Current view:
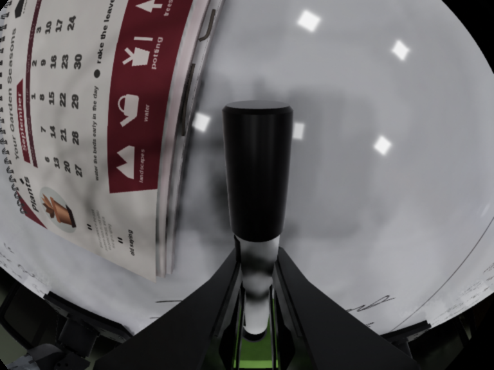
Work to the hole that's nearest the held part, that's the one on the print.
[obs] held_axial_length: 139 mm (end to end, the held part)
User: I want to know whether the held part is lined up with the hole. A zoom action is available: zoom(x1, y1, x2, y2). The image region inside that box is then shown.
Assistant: zoom(200, 260, 300, 360)
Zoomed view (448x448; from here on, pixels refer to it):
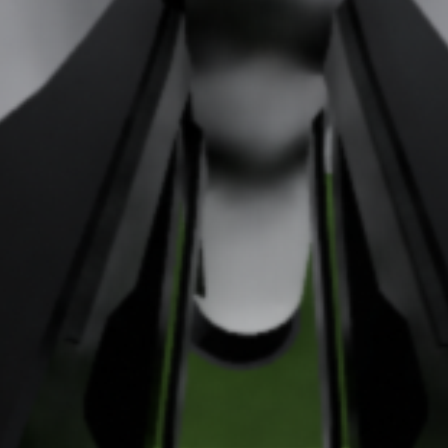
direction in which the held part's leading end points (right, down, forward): [0.02, 0.86, 0.50]
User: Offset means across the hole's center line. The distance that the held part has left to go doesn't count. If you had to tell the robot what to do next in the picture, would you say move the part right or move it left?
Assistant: I'd say move it left.
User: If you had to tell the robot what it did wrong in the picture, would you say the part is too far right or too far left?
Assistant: I'd say it's too far right.
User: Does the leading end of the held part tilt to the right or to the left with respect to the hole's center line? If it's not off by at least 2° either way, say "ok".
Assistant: ok
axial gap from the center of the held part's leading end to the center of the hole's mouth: 14 mm
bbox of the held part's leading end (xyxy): [194, 243, 301, 336]
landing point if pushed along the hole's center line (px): (247, 317)
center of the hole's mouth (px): (238, 318)
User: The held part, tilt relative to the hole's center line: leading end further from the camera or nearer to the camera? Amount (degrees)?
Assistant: 0°
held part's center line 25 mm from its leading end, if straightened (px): (249, 225)
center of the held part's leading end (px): (248, 289)
